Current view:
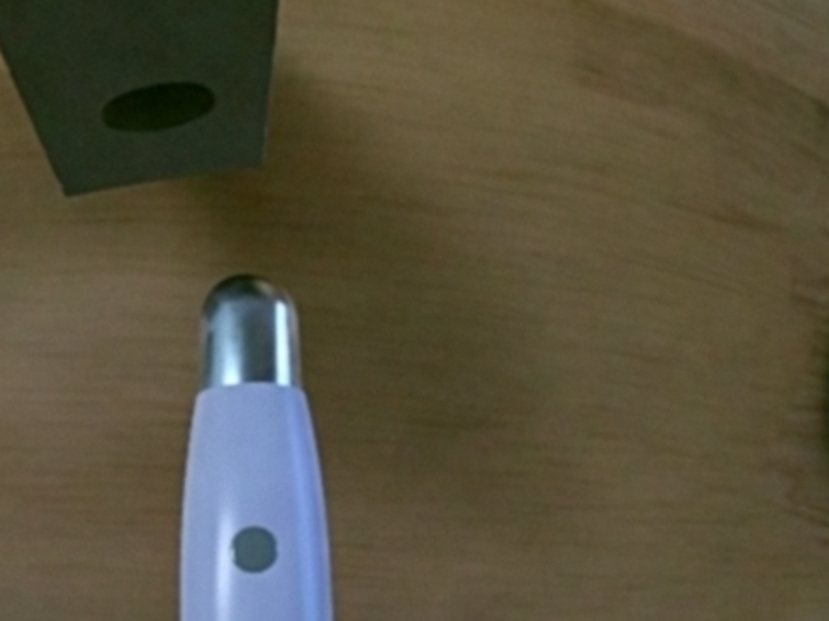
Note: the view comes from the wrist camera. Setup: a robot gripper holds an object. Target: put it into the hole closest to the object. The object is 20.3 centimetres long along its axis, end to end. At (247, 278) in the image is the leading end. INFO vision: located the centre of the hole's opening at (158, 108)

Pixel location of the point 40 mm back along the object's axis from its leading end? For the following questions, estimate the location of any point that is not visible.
(255, 578)
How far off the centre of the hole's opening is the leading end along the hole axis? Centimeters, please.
3.42 cm
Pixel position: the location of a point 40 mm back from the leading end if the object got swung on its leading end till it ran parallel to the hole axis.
(297, 577)
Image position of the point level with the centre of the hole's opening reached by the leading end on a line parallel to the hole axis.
(209, 82)
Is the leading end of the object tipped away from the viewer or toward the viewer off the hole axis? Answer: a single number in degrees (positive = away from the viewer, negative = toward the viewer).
11
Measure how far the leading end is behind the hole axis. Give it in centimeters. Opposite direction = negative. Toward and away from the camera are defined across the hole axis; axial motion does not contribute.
-0.45
